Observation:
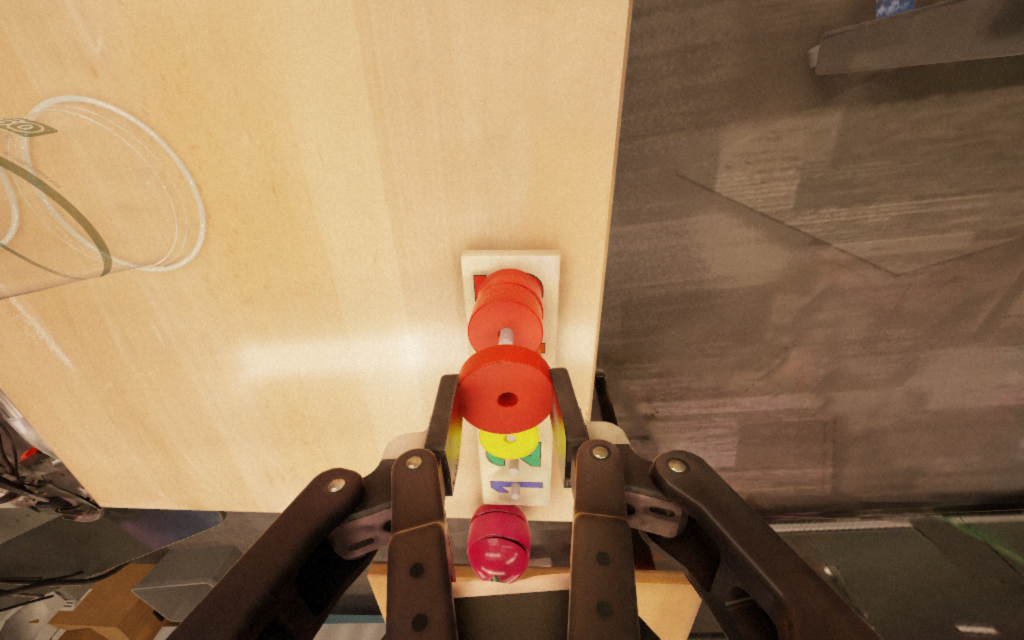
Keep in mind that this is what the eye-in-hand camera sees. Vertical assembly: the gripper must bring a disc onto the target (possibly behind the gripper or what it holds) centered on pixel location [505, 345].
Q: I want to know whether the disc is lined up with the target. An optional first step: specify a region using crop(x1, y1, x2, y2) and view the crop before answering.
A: crop(390, 270, 540, 420)
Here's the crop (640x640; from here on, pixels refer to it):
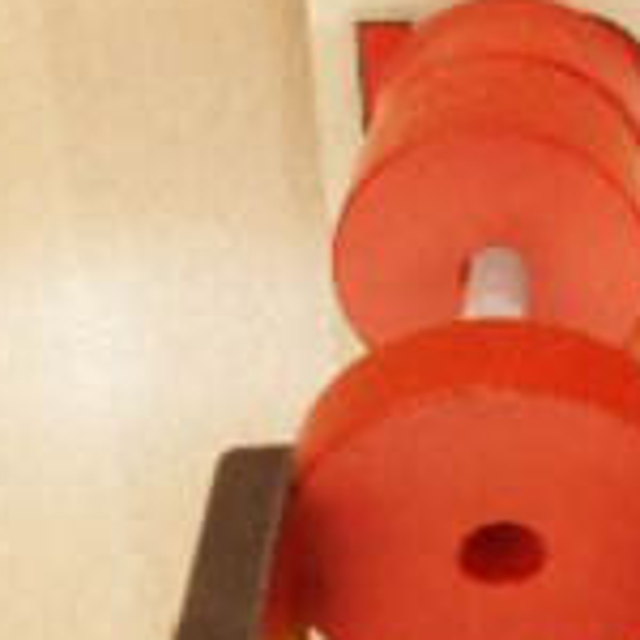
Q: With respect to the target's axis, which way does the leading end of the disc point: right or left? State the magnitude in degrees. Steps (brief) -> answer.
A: Leading end at [492, 477]
10 mm back along its center line: [494, 554]
If it were straight, that would be at [485, 549]
The difference has a component of 9.9 px right
At about 11.57 px/mm, that's 9.9 / 11.57 = 0.9 mm
Its back end leans asin(0.9 / 10) = 5° that way, so its leading end points left
=> Left, 5°
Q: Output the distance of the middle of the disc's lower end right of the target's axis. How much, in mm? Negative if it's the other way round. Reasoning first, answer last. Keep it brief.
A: Leading end at [492, 477], target at [493, 322]
Gap along the axis ≈ 30.2 mm
Pushed straight on, it lands at [510, 302]
Its miss has a component of 14.6 px right
Scale that way ≈ 9.24 px/mm
Offset = 14.6 / 9.24 = 1.6 mm
=> 1.6
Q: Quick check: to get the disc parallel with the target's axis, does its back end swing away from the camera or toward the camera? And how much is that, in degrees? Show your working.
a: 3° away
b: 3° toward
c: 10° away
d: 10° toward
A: Leading end at [492, 477]
10 mm back along its center line: [494, 554]
If it were straight, that would be at [485, 549]
The difference has a component of 4.3 px away from the camera
At about 8.95 px/mm, that's 4.3 / 8.95 = 0.5 mm
Its back end leans asin(0.5 / 10) = 3° that way, so its leading end points toward the camera
=> b
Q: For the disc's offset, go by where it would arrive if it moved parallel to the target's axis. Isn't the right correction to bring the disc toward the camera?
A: No
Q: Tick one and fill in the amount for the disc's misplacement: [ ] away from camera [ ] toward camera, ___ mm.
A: Toward camera, 2.7 mm
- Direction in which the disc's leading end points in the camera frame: [-0.03, -0.53, 0.85]
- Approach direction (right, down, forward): [0.05, -0.48, 0.87]
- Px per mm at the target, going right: 9.2
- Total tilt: 6°
